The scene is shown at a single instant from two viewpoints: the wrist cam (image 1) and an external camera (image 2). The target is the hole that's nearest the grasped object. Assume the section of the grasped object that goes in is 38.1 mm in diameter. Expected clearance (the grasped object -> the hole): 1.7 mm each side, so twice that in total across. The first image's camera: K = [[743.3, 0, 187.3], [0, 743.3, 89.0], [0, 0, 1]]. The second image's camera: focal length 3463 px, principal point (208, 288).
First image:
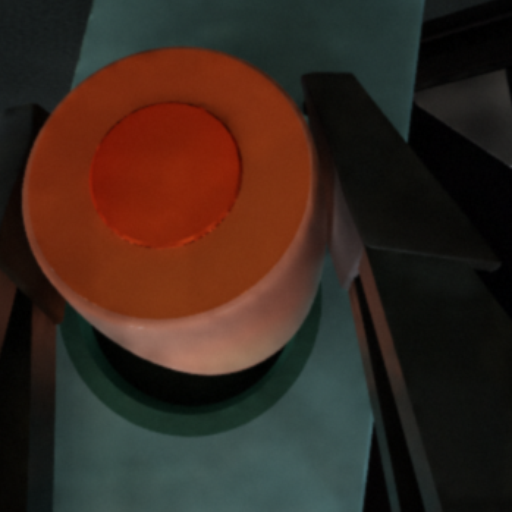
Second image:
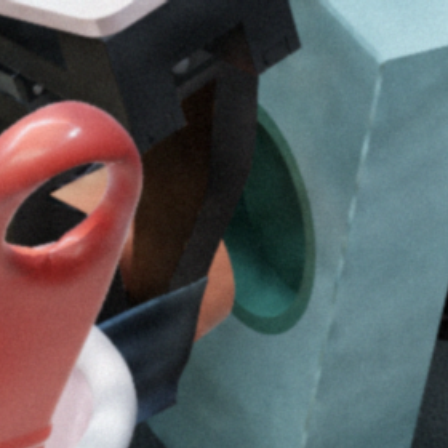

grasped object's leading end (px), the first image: (211, 260)
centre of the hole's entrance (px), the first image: (188, 291)
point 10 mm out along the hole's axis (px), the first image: (185, 290)
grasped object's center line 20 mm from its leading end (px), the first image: (191, 223)
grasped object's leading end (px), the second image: (176, 238)
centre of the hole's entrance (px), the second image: (245, 211)
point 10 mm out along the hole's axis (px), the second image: (201, 223)
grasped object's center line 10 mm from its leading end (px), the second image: (135, 262)
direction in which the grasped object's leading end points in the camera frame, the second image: [0.77, -0.45, 0.44]
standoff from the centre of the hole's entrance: 13 mm
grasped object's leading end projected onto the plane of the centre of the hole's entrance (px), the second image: (232, 223)
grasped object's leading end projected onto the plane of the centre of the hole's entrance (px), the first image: (212, 264)
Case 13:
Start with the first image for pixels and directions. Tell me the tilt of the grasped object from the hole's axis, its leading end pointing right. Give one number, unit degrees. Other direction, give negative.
7
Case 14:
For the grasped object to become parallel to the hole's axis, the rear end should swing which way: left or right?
right
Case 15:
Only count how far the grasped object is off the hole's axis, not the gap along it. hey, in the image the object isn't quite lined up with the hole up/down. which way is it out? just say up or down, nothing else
up
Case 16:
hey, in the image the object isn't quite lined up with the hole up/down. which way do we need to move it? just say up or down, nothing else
down
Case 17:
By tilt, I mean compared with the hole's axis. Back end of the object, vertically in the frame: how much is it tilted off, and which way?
12°, up
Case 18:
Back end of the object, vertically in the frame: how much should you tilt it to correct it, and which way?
12°, down
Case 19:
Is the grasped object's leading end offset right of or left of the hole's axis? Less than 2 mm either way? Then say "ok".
right
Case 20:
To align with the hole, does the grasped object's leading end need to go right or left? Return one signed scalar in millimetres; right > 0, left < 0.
-4
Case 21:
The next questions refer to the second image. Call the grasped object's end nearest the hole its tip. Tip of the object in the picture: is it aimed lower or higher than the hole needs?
higher
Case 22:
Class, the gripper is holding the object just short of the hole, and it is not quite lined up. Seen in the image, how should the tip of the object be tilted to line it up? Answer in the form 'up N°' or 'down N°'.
down 14°
